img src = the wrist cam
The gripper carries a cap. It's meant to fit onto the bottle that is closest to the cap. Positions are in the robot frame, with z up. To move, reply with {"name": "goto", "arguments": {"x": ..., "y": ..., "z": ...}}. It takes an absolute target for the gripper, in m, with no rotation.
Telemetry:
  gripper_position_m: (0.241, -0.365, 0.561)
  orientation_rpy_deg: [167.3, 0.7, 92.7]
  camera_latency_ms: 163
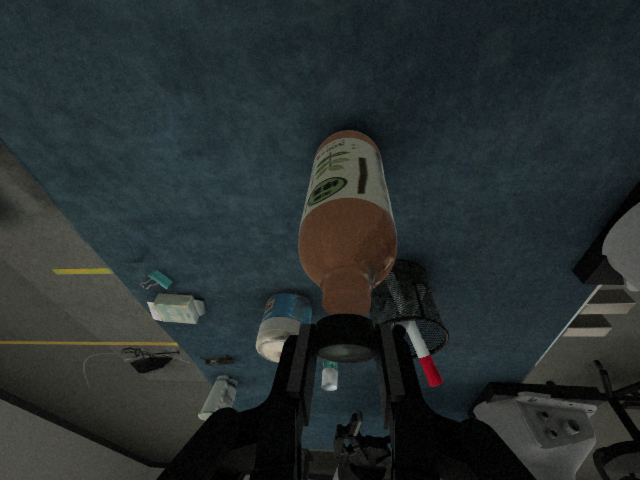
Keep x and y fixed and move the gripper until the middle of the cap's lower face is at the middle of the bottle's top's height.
{"name": "goto", "arguments": {"x": 0.241, "y": -0.365, "z": 0.551}}
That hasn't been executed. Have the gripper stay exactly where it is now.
{"name": "goto", "arguments": {"x": 0.241, "y": -0.365, "z": 0.561}}
